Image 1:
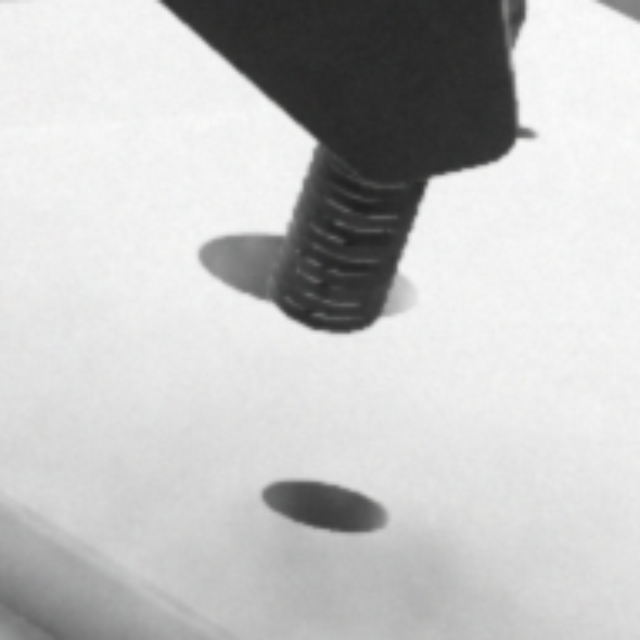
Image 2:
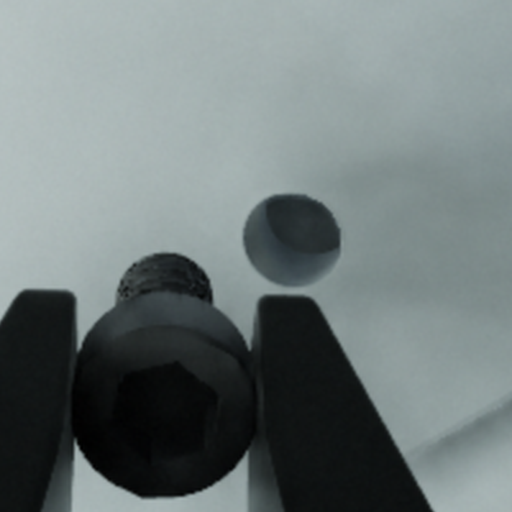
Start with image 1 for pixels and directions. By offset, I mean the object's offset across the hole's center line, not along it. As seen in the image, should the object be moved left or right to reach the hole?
Right
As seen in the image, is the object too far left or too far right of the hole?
Too far left
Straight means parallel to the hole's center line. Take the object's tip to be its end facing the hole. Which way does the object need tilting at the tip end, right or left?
Right
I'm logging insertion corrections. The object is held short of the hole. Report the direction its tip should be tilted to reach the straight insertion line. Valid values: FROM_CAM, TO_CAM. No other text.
TO_CAM
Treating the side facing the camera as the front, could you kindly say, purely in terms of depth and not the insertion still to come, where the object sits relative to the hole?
Behind it
